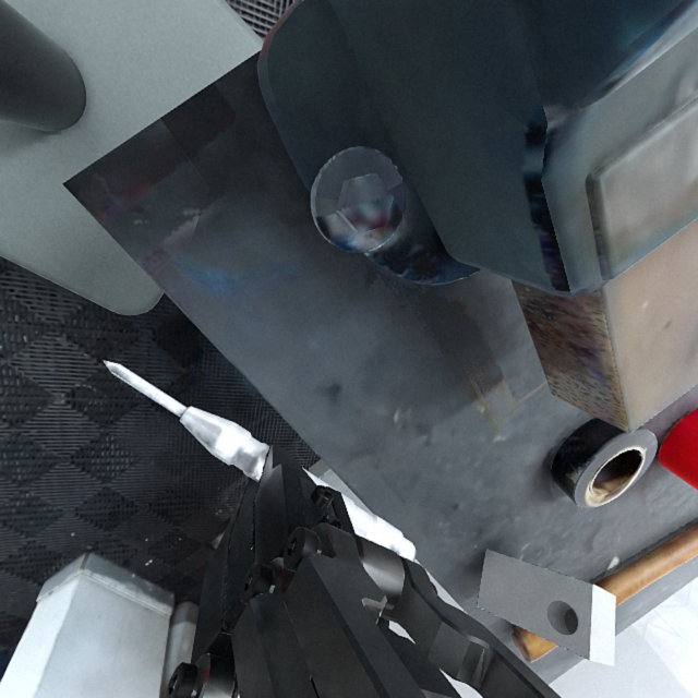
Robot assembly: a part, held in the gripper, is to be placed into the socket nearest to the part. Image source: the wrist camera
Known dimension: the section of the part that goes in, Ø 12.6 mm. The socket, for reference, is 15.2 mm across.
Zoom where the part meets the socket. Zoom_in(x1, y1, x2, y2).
zoom_in(290, 348, 640, 698)
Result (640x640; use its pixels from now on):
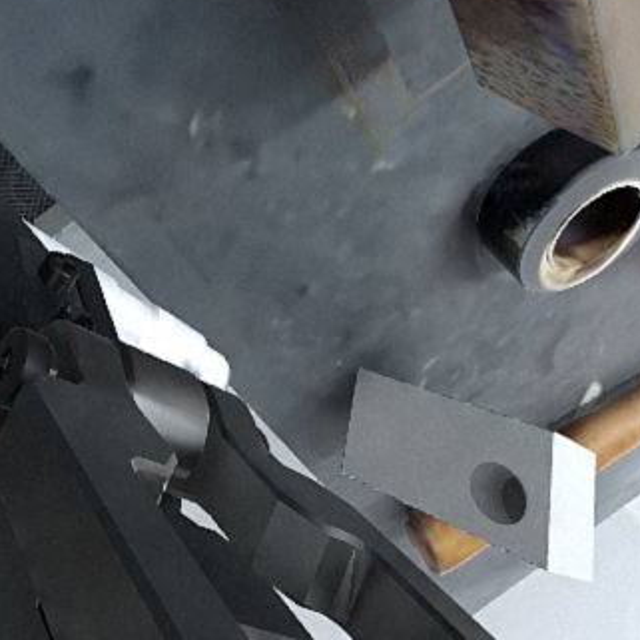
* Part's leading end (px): [218, 384]
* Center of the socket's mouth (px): [497, 492]
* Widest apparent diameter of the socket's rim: 69 px
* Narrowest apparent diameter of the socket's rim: 50 px
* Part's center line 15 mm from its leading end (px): [158, 345]
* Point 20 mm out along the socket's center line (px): [469, 482]
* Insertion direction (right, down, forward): [0.69, 0.52, 0.50]
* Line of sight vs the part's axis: 60°
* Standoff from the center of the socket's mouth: 129.9 mm
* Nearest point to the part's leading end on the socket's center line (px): [237, 396]
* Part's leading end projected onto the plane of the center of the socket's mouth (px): [479, 482]
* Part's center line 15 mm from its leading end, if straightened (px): [170, 366]

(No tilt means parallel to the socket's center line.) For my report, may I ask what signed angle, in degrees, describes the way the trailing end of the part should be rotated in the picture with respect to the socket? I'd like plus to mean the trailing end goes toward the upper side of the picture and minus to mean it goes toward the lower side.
-10°

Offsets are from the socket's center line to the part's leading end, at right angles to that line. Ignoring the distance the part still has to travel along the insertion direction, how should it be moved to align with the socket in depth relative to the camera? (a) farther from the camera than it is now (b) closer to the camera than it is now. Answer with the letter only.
b

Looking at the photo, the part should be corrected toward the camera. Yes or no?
Yes

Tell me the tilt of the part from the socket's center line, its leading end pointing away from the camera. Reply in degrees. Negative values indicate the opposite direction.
-22

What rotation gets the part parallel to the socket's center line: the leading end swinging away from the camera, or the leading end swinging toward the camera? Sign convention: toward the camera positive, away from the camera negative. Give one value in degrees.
-22
